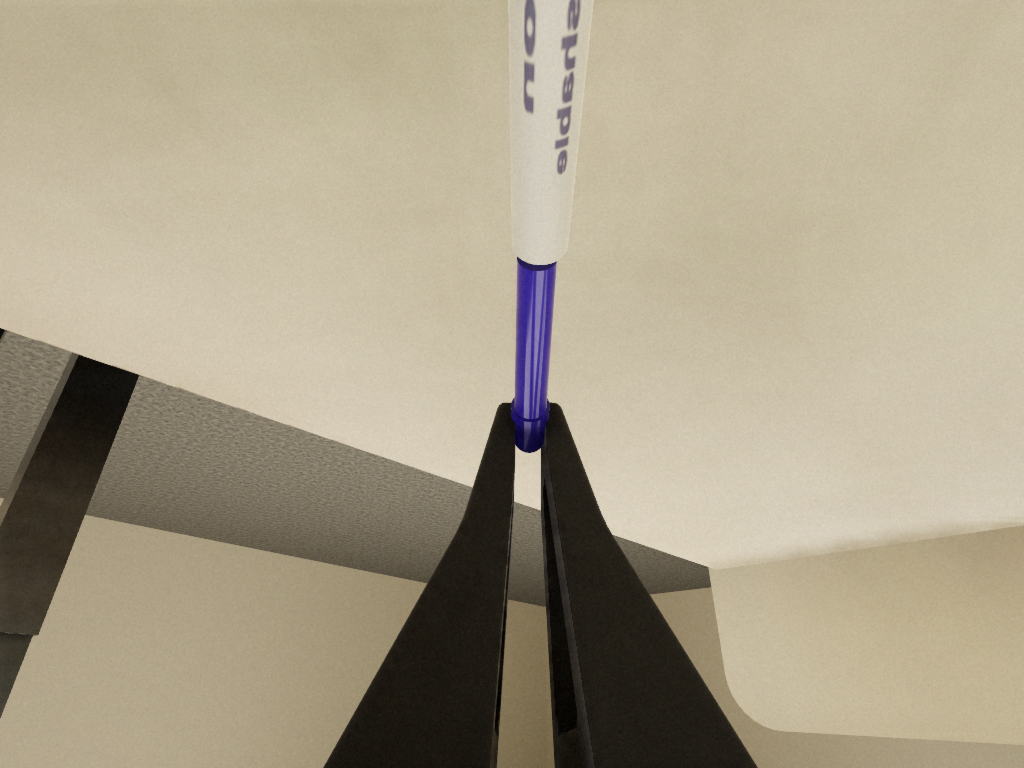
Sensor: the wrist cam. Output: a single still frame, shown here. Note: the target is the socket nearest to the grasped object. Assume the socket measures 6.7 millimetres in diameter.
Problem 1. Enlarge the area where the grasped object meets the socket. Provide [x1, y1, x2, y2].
[370, 190, 610, 430]
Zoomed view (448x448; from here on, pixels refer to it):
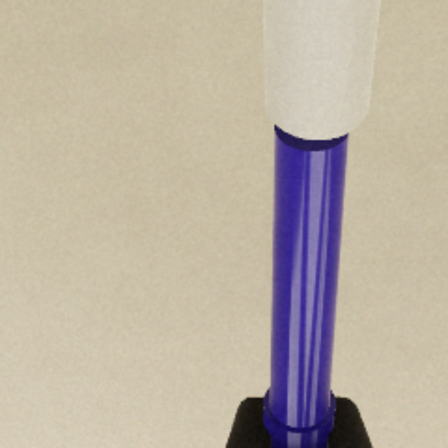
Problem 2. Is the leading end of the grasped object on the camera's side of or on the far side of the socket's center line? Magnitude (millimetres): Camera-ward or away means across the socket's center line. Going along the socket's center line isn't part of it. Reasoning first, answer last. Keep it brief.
Leading end at (311, 127), socket at (317, 100)
Gap along the axis ≈ 2.3 mm
Pushed straight in, it lands at (312, 106)
Its miss has a component of 6.4 px towards the camera
Scale that way ≈ 9.52 px/mm
Offset = 6.4 / 9.52 = 0.7 mm
So: 0.7 mm to the camera's side
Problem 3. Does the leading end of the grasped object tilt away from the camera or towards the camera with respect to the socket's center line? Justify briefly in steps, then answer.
Leading end at (311, 127)
30 mm back along its center line: (301, 364)
If it were straight, that would be at (303, 326)
The difference has a component of 40.4 px towards the camera
At about 8.33 px/mm, that's 40.4 / 8.33 = 4.8 mm
Its tail end leans asin(4.8 / 30) = 9° that way, so its leading end points away from the camera
So: Away
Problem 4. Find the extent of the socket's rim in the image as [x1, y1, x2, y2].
[273, 68, 360, 133]
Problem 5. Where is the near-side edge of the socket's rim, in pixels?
(315, 133)
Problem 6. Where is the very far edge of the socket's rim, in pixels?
(318, 68)
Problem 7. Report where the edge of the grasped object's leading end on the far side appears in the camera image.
(312, 103)
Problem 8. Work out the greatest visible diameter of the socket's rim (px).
87
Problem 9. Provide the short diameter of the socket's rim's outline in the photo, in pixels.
64
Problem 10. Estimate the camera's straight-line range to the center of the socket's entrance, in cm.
8.6 cm
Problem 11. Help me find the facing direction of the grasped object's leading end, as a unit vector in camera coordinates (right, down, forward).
[0.00, -0.63, -0.77]
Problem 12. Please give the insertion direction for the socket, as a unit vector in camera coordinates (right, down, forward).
[-0.01, -0.50, -0.87]
